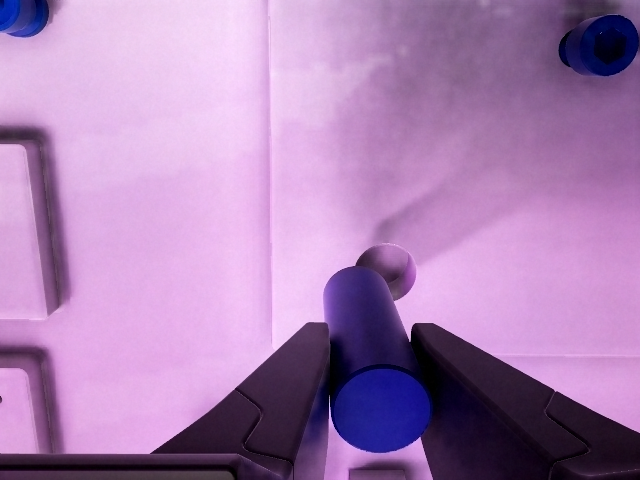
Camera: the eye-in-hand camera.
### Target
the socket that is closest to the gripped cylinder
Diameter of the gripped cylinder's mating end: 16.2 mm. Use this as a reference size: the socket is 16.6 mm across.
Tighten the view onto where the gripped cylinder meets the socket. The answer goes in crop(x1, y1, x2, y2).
crop(210, 160, 450, 400)
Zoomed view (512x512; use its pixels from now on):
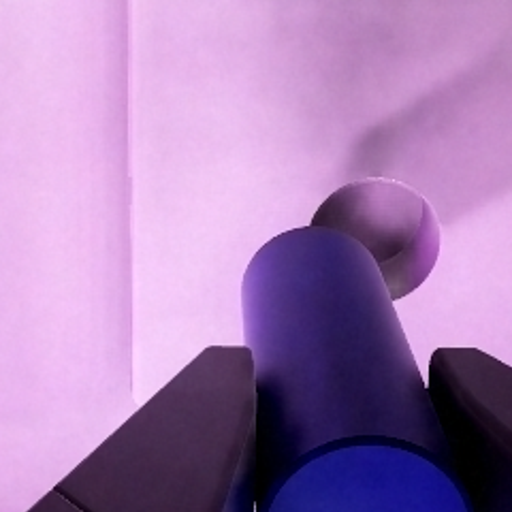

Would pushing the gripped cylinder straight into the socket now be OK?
No. Move the gripped cylinder 8.7 mm right and 2.6 mm away from the camera. Then guide it straight in.
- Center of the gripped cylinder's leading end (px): (311, 291)
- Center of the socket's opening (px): (373, 242)
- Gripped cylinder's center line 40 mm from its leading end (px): (347, 475)
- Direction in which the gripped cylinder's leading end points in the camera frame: [-0.01, -0.27, 0.96]
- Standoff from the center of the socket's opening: 16.9 mm
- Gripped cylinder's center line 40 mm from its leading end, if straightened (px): (347, 478)
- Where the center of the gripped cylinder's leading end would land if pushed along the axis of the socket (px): (302, 241)
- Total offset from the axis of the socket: 9.1 mm
